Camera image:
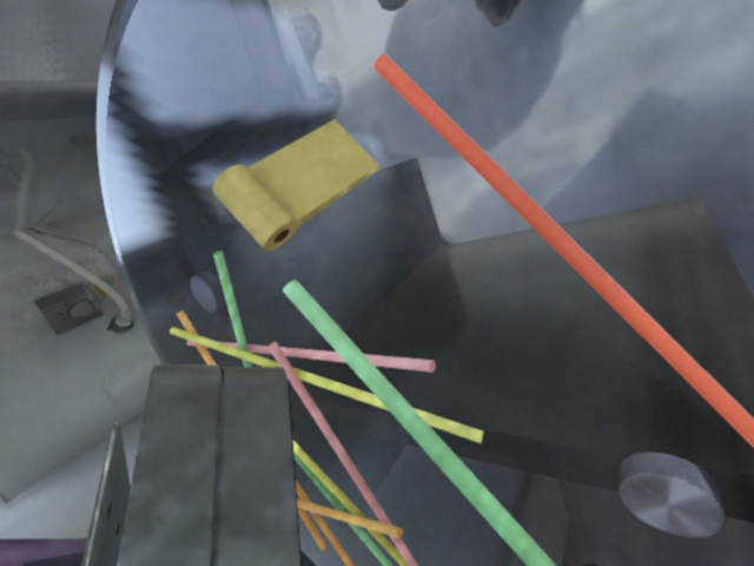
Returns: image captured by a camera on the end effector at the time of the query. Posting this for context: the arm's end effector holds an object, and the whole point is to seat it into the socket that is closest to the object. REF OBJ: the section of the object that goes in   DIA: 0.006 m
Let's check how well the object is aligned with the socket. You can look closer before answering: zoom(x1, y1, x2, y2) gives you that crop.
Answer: zoom(220, 190, 390, 360)
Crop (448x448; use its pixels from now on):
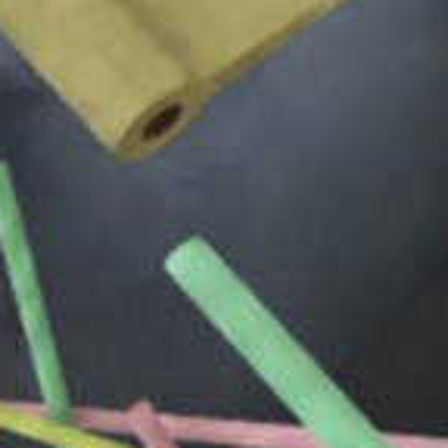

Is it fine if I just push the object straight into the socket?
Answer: Not yet. Swing the object's tail end 7.9 degrees away from the camera, pivoting on its leading end. Move the object 9 mm right and 2 mm away from the camera. Then guide it straight in.
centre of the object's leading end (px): [183, 253]
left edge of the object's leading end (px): [166, 269]
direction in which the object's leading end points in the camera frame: [-0.68, -0.70, 0.21]
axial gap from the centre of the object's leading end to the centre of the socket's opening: 16 mm
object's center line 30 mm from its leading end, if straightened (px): [339, 426]
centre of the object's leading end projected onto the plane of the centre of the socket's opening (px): [104, 165]
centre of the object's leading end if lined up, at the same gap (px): [241, 208]
